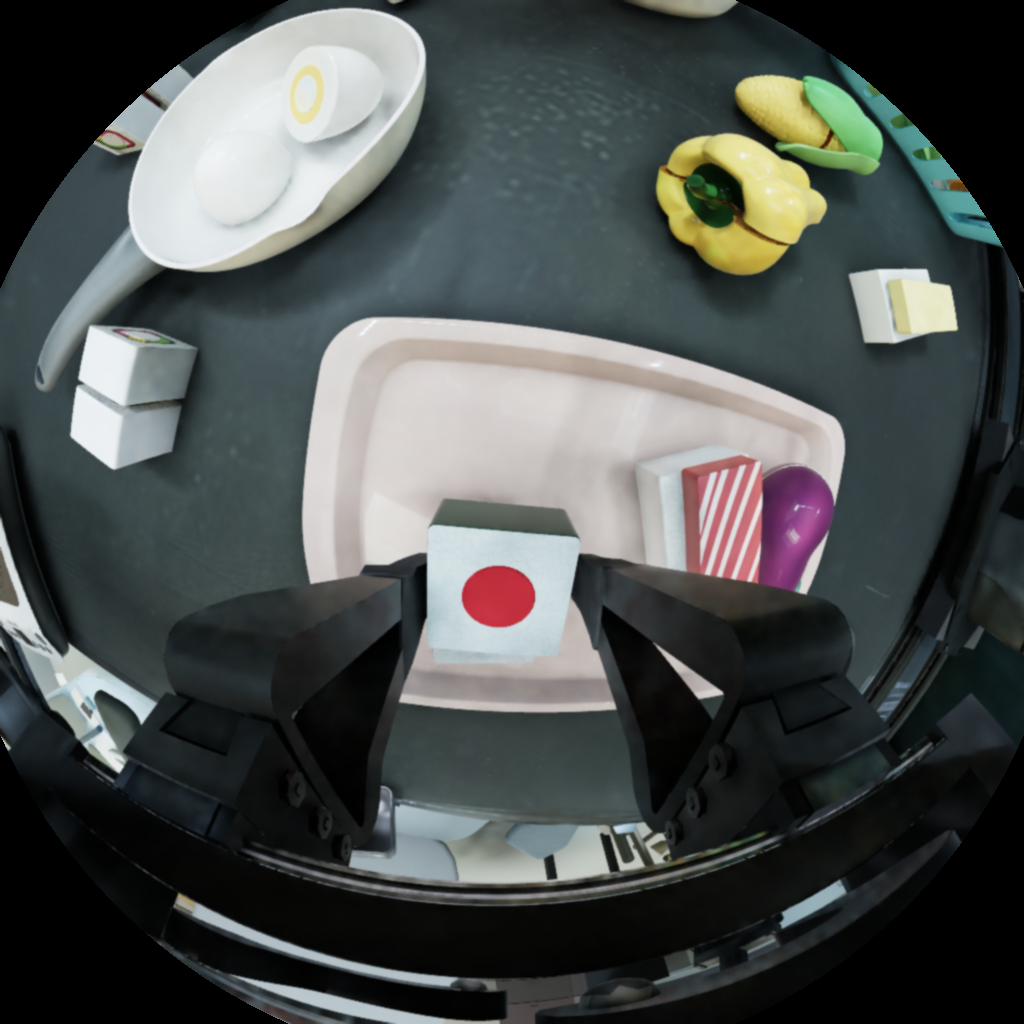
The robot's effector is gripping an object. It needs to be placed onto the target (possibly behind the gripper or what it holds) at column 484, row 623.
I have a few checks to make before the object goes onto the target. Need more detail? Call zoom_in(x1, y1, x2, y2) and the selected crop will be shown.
zoom_in(390, 340, 760, 710)
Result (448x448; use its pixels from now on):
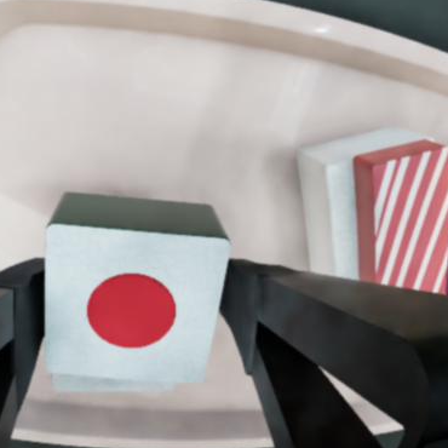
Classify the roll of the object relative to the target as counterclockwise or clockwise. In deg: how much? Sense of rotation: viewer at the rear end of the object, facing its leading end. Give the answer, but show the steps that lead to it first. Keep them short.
Across its leading end, its midline runs from (58, 260) to (204, 272)
Matched to the target, that would run from (58, 264) to (204, 268)
So it's rolled about 4° clockwise
Answer: Clockwise, 4°
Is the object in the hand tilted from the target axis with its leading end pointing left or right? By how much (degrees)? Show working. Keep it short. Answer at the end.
Leading end at (131, 267)
20 mm back along its center line: (131, 309)
If it were straight, that would be at (136, 308)
The difference has a component of 5.1 px left
At about 4.76 px/mm, that's 5.1 / 4.76 = 1.1 mm
Its rear end leans asin(1.1 / 20) = 3° that way, so its leading end points right
Answer: Right, 3°
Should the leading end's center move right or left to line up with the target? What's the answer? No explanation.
Left
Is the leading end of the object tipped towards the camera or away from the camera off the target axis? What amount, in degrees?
Towards, 1°
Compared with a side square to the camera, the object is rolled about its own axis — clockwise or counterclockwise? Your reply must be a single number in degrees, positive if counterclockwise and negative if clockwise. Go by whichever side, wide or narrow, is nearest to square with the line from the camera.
-5
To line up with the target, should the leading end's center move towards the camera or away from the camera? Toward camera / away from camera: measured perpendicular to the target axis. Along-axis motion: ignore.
Away
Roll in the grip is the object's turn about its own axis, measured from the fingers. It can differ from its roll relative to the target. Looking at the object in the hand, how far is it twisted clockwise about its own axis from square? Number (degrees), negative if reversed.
6
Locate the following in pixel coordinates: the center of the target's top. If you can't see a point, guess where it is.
(114, 342)
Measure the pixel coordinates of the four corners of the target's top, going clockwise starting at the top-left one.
(43, 282), (185, 283), (175, 391), (52, 392)
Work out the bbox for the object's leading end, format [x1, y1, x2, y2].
[57, 189, 215, 333]
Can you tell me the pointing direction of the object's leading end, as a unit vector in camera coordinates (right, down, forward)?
[-0.03, -0.33, 0.94]
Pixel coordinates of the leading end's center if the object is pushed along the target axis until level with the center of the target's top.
(131, 262)
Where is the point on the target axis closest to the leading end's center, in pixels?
(114, 348)
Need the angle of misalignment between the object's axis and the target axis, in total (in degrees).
3°
